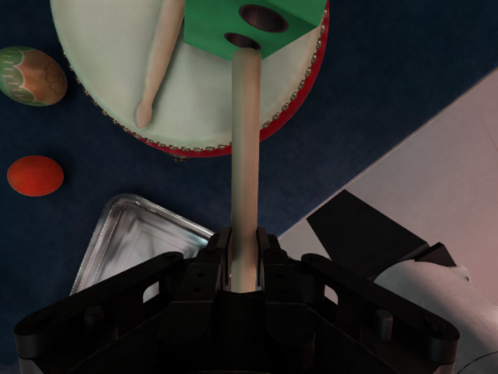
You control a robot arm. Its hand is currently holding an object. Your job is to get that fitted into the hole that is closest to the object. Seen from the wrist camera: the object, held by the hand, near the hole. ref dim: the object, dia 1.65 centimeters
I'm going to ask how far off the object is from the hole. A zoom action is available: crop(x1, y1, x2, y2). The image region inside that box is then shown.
crop(190, 0, 330, 140)
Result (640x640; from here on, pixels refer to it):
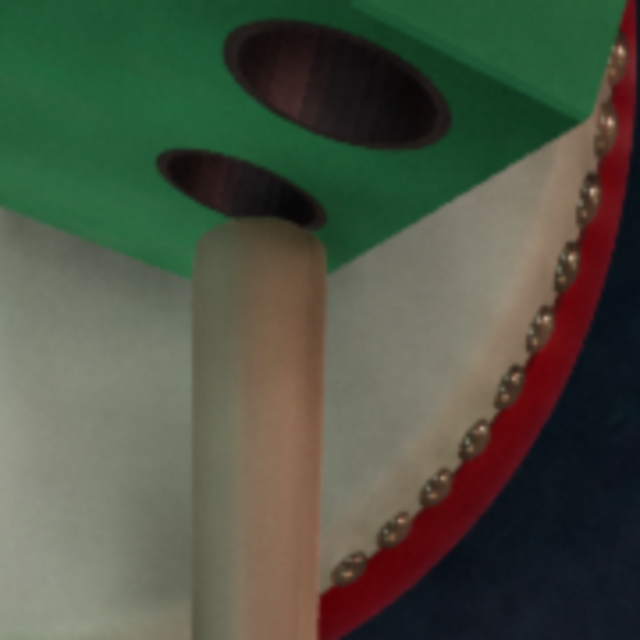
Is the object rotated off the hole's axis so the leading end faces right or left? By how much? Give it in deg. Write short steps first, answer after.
Leading end at (260, 231)
30 mm back along its center line: (256, 490)
If it were straight, that would be at (196, 481)
The difference has a component of 59.5 px right
At about 7.86 px/mm, that's 59.5 / 7.86 = 7.6 mm
Its rear end leans asin(7.6 / 30) = 15° that way, so its leading end points left
=> left, 15°
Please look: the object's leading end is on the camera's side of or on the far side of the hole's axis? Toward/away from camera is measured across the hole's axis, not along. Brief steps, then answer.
Leading end at (260, 231), hole at (242, 193)
Gap along the axis ≈ 4.4 mm
Pushed straight in, it lands at (270, 192)
Its miss has a component of 10.1 px towards the camera
Scale that way ≈ 2.73 px/mm
Offset = 10.1 / 2.73 = 3.7 mm
=> camera's side
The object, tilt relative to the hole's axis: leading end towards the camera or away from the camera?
away
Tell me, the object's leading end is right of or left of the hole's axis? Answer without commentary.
right
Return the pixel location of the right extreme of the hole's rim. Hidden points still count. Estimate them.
(315, 219)
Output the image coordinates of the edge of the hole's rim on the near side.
(247, 166)
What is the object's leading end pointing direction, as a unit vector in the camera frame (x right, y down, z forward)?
[0.02, -0.98, -0.21]
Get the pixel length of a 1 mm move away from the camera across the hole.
2.7
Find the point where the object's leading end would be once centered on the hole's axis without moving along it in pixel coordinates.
(232, 231)
